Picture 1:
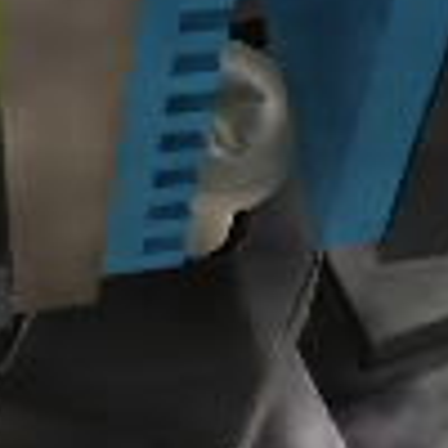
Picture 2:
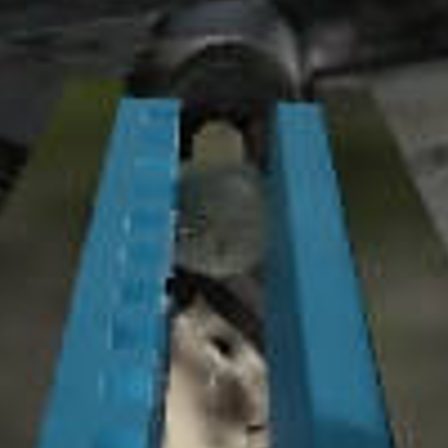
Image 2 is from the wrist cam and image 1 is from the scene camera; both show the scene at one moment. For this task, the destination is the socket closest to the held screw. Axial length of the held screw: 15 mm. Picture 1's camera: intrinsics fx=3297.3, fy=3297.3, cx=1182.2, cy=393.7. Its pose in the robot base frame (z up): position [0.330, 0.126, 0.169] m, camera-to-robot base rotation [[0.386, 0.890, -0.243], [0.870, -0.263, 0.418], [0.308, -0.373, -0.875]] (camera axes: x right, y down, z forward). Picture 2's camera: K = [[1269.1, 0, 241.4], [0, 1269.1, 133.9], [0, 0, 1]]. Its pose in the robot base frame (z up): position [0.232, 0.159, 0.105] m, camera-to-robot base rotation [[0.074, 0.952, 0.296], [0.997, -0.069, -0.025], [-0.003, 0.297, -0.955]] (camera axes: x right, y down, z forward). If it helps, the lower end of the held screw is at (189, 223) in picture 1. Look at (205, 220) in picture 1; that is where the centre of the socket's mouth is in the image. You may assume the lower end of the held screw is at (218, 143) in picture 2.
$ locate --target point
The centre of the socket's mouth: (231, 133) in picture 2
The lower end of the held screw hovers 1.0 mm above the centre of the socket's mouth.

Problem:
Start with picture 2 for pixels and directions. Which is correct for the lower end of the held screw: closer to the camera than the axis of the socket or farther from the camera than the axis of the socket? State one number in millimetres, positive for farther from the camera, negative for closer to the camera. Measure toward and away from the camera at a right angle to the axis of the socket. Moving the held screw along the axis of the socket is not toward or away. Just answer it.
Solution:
1
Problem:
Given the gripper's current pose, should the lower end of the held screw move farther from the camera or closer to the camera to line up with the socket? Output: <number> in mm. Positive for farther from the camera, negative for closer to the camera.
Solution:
-1
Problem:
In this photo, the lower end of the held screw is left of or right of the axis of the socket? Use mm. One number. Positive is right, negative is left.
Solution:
-1
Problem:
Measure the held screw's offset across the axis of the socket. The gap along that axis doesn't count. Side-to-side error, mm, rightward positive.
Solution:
-1 mm
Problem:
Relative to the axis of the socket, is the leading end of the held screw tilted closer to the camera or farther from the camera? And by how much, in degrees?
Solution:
4 degrees closer
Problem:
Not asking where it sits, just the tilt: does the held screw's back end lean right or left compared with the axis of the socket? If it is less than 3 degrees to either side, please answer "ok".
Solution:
ok
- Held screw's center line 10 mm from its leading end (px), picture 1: (204, 150)
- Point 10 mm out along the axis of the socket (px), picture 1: (215, 134)
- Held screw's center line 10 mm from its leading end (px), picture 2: (216, 195)
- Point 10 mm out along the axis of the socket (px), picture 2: (229, 175)
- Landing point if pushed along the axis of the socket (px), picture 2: (218, 139)
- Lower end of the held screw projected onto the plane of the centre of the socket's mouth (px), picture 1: (188, 232)
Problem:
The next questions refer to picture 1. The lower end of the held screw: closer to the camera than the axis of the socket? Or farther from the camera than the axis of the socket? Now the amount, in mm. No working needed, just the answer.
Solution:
1 mm closer
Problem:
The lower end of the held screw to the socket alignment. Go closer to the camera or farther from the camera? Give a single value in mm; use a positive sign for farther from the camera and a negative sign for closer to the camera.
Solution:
1
